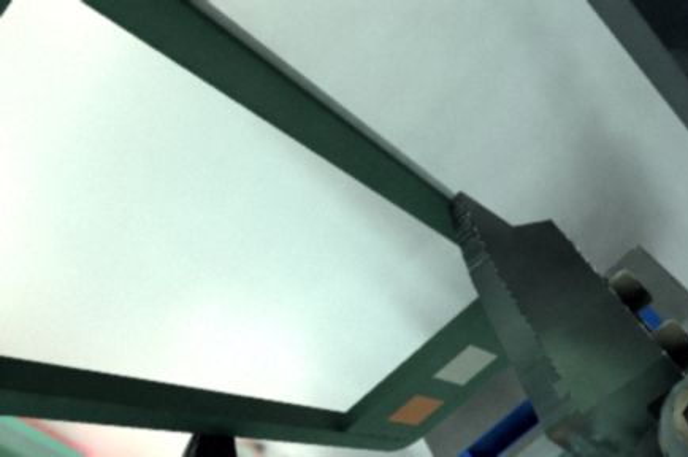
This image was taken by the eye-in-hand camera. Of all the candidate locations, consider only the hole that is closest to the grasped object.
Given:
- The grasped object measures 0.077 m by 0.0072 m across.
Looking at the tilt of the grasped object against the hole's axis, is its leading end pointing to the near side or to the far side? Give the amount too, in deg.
5° to the near side
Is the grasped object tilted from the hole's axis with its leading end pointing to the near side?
yes
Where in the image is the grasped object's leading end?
(484,373)
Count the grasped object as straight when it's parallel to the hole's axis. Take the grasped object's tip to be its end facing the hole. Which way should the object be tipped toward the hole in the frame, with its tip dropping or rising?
rising
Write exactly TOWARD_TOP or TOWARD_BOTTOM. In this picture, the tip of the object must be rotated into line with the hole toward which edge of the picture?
TOWARD_TOP
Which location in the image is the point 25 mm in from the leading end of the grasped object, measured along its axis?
(441,359)
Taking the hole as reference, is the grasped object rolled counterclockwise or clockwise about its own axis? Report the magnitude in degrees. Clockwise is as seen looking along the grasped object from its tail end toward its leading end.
2° clockwise
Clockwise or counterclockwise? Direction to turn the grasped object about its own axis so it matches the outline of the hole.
counterclockwise
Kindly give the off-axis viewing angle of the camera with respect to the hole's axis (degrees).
18
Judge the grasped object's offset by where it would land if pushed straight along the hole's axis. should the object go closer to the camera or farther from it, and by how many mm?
closer to the camera, 10.9 mm
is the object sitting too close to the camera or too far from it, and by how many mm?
too far from the camera, 10.9 mm
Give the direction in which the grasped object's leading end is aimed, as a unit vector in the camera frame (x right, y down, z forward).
[0.59, 0.36, 0.73]
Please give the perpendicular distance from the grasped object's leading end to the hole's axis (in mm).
10.9
